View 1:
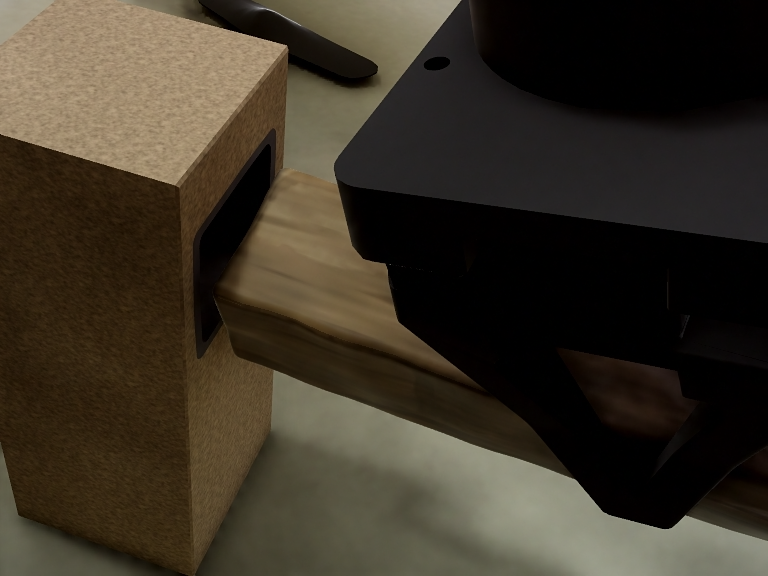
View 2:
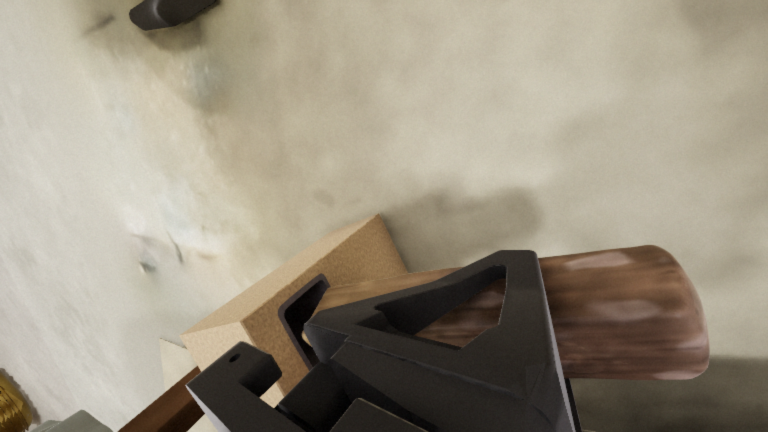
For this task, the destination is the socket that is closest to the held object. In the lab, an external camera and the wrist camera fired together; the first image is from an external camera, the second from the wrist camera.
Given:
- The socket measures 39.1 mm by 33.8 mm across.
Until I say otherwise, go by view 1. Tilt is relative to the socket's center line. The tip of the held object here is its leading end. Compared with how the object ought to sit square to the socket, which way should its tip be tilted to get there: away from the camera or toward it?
Toward it
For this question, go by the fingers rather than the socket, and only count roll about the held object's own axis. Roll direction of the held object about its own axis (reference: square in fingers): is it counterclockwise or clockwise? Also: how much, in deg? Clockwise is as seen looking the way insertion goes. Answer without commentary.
counterclockwise, 13 degrees
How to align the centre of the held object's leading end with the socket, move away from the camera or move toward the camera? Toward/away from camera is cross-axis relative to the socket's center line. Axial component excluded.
away
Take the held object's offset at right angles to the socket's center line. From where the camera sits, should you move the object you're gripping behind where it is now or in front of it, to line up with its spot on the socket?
Behind
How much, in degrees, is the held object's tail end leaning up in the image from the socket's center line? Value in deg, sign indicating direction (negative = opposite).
-2
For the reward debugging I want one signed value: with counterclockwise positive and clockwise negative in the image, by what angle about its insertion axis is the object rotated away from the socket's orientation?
18°
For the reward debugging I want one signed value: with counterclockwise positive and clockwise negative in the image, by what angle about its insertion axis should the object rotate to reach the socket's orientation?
-18°
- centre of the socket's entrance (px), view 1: (236, 242)
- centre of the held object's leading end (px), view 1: (254, 261)
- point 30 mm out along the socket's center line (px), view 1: (360, 279)
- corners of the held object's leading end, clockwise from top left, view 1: (280, 160), (294, 236), (229, 358), (206, 291)
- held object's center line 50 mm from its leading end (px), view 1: (463, 332)
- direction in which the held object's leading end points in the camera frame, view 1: [-0.93, -0.31, 0.21]
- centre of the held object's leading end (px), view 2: (332, 330)
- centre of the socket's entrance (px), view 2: (320, 325)
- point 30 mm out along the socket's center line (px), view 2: (364, 317)
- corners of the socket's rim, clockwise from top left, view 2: (281, 312), (322, 277), (352, 335), (319, 379)
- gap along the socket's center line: 6.3 mm
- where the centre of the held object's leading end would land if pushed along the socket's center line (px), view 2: (324, 332)
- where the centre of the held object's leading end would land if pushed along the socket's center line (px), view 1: (228, 253)
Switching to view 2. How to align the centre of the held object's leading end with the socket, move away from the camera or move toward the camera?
toward
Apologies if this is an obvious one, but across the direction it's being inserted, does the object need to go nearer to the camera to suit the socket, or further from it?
nearer
